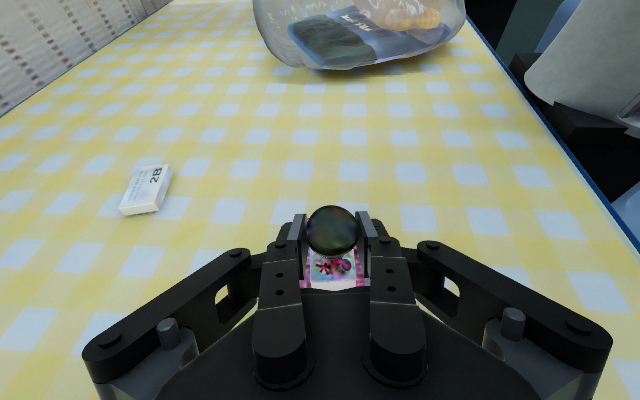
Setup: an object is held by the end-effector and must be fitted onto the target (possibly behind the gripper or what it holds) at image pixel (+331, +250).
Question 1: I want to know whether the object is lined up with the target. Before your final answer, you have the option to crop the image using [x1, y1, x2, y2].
[260, 200, 390, 330]
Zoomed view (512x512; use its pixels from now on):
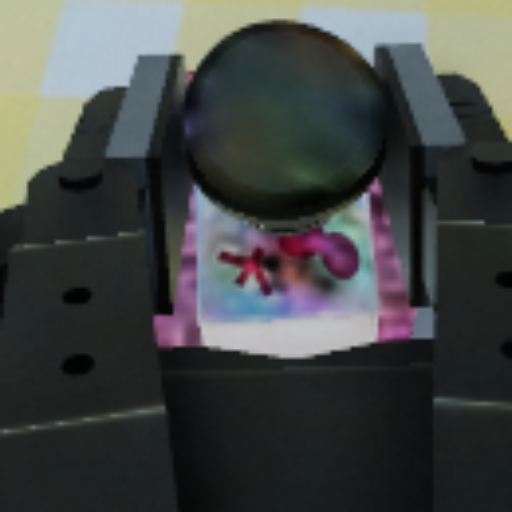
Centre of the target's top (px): [282, 200]
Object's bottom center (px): [282, 174]
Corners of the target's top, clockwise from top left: [194, 103], [356, 94], [383, 313], [196, 322]
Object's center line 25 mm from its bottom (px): [280, 116]
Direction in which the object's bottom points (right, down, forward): [0.05, 0.48, 0.88]
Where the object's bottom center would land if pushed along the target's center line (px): [283, 209]
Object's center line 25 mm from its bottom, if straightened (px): [278, 87]

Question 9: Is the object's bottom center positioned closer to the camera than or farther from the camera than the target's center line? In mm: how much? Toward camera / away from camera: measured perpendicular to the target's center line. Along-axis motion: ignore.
Closer, 2 mm

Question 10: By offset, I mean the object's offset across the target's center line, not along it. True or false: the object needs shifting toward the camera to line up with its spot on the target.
False

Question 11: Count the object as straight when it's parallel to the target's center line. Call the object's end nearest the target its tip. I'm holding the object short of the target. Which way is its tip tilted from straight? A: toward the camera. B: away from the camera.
B

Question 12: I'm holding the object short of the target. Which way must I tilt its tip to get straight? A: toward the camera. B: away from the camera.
A
